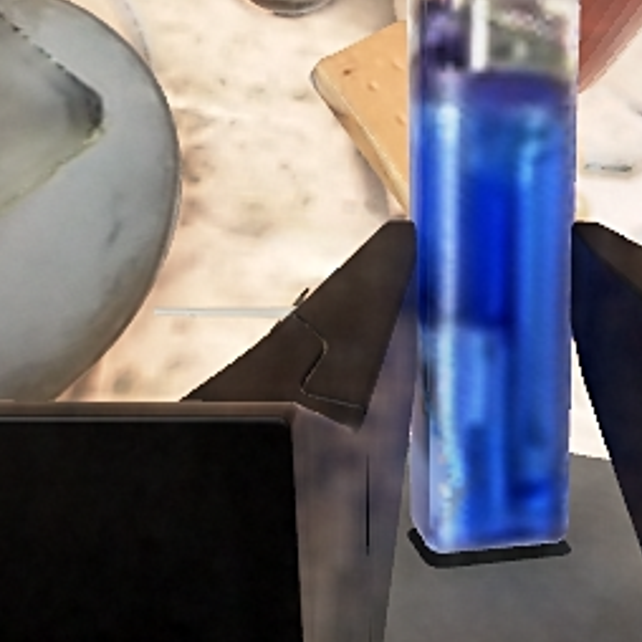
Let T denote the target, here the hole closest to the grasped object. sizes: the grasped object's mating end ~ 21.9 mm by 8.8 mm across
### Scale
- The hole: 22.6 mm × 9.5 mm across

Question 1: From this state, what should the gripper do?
Turn the grasped object 2° counterclockwise, as seen from its back end. Then slide it straight in.
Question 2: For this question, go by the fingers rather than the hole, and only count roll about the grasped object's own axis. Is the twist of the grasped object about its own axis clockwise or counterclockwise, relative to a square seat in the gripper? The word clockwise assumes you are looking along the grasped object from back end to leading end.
Counterclockwise
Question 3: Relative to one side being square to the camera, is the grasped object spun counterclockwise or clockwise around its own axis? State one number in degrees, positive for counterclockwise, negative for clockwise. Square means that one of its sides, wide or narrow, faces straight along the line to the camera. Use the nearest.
+16
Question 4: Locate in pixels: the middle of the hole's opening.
(488, 541)
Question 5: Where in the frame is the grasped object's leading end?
(488, 535)
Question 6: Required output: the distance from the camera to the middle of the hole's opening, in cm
12.9 cm
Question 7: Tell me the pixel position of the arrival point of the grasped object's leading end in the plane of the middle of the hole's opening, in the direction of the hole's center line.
(488, 543)
